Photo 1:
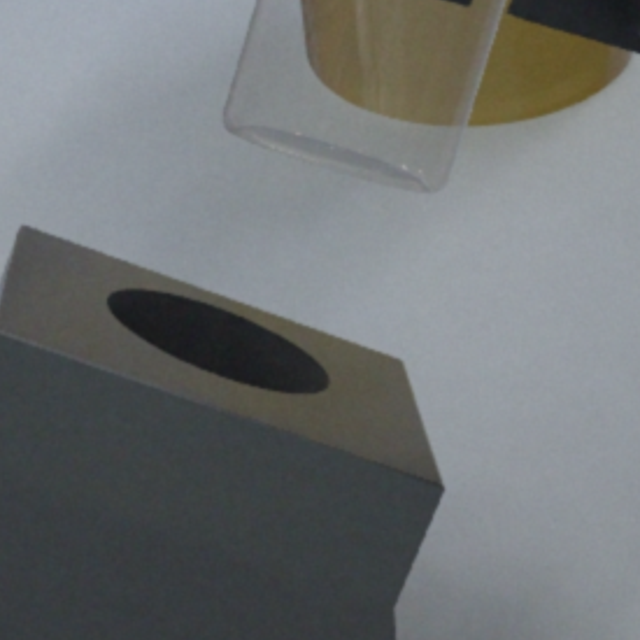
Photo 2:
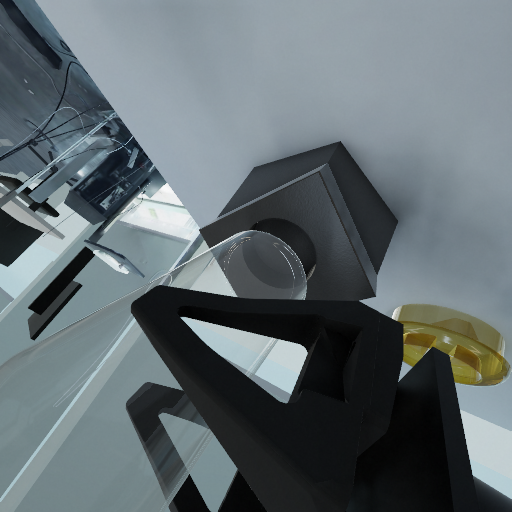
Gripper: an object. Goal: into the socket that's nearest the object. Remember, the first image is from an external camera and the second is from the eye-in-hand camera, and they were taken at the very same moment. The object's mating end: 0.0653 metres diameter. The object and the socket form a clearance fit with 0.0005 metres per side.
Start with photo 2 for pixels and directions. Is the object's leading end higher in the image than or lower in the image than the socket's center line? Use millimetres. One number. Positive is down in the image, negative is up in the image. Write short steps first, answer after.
Leading end at (261, 276), socket at (277, 255)
Gap along the axis ≈ 57.5 mm
Pushed straight in, it lands at (285, 243)
Its miss has a component of 13.3 px up in the image
Scale that way ≈ 1.07 px/mm
Offset = 13.3 / 1.07 = 12.4 mm
Final answer: -12.4

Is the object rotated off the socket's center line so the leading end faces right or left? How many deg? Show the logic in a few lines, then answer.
Leading end at (261, 276)
50 mm back along its center line: (218, 315)
If it were straight, that would be at (227, 322)
The difference has a component of 9.5 px left
At about 1.76 px/mm, that's 9.5 / 1.76 = 5.4 mm
Its back end leans asin(5.4 / 50) = 6° that way, so its leading end points right
Final answer: right, 6°

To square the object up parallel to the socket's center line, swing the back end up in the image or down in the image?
down

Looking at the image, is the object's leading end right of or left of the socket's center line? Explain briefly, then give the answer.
Leading end at (261, 276), socket at (277, 255)
Gap along the axis ≈ 57.5 mm
Pushed straight in, it lands at (285, 243)
Its miss has a component of 7.6 px right
Scale that way ≈ 1.15 px/mm
Offset = 7.6 / 1.15 = 6.6 mm
Final answer: right

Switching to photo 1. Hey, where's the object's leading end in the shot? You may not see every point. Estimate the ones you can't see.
(331, 160)

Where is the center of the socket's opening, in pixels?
(219, 340)

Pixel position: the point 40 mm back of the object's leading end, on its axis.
(374, 21)

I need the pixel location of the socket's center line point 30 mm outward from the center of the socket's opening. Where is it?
(257, 242)

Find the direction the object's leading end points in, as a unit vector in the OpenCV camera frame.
[-0.29, 0.95, 0.15]

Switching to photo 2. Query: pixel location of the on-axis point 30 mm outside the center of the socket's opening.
(265, 271)

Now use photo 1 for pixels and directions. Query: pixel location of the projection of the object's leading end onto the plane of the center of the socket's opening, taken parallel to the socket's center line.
(257, 346)
